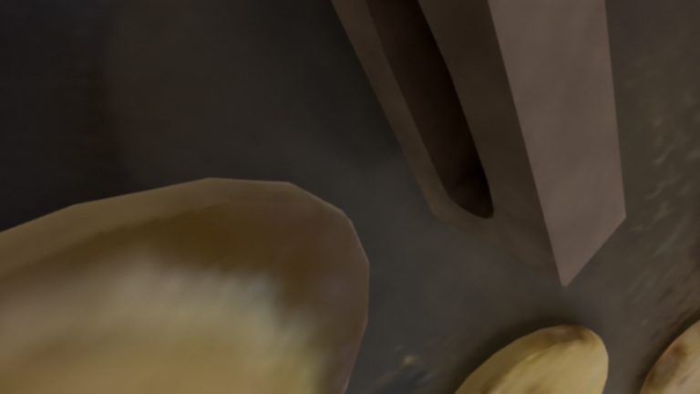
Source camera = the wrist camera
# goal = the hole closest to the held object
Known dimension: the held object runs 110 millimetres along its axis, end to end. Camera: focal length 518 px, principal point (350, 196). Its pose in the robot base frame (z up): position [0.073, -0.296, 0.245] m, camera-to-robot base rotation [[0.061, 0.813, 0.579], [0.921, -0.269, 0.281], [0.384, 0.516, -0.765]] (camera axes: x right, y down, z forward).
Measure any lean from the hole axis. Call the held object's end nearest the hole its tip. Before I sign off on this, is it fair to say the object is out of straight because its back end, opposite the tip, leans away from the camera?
No

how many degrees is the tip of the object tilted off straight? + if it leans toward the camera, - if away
-11.7°

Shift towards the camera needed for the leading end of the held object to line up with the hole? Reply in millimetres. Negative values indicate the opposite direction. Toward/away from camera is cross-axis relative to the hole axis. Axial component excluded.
2.4

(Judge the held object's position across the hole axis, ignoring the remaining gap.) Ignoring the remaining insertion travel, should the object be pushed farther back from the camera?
No.

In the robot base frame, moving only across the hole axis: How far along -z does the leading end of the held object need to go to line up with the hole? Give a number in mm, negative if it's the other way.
0.5

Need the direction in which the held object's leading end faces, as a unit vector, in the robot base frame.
[-0.22, 0.89, -0.39]

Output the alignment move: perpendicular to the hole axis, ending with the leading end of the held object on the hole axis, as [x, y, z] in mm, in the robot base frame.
[-3.7, -1.7, -0.5]
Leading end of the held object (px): (351, 233)
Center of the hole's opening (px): (437, 118)
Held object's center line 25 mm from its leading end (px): (208, 375)
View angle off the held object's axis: 67.5°
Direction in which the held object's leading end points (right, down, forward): [0.66, -0.62, 0.43]
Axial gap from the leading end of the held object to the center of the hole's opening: 19.8 mm
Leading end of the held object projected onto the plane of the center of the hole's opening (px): (447, 140)
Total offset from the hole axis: 4.1 mm
